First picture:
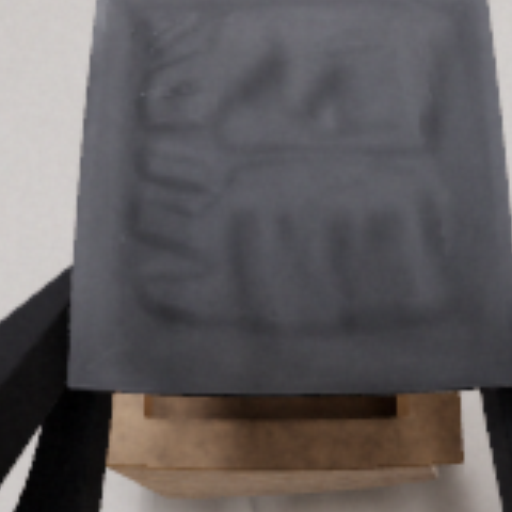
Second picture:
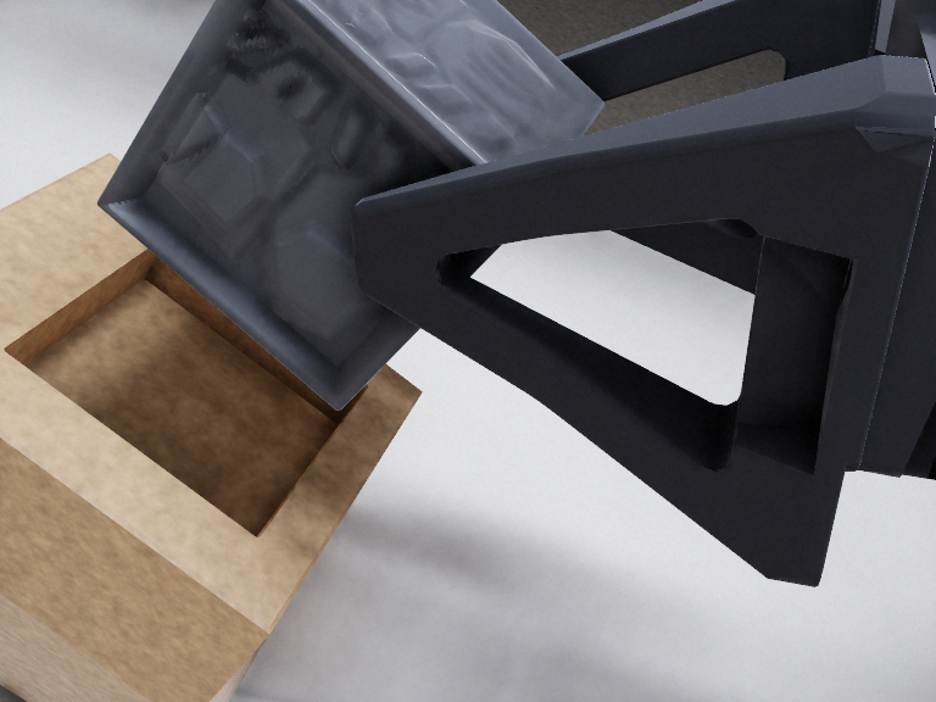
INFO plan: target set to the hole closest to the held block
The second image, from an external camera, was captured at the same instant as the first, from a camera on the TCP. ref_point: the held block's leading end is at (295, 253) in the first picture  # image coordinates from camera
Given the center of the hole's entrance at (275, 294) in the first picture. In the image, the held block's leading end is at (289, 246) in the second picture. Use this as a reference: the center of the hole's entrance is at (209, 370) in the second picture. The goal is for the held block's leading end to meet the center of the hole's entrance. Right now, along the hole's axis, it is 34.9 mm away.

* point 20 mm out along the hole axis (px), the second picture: (250, 305)
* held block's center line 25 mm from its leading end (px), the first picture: (294, 224)
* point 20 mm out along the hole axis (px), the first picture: (278, 273)
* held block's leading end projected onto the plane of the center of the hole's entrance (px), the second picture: (213, 363)

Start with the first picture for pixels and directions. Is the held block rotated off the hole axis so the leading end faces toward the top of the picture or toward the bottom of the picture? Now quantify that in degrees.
5 degrees up

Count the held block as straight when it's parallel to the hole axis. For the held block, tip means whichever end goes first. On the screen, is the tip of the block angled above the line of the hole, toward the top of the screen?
Yes

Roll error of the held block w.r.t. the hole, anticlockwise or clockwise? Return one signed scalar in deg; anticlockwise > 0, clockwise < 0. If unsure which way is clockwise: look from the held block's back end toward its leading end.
0

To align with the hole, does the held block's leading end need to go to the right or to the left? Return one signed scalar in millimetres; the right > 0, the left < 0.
-2.6

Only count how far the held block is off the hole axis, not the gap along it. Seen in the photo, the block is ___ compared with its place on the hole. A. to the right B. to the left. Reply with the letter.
A
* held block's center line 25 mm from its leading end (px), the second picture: (358, 158)

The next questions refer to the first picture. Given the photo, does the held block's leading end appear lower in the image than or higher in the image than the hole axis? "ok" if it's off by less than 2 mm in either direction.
ok
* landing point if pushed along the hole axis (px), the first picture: (287, 292)
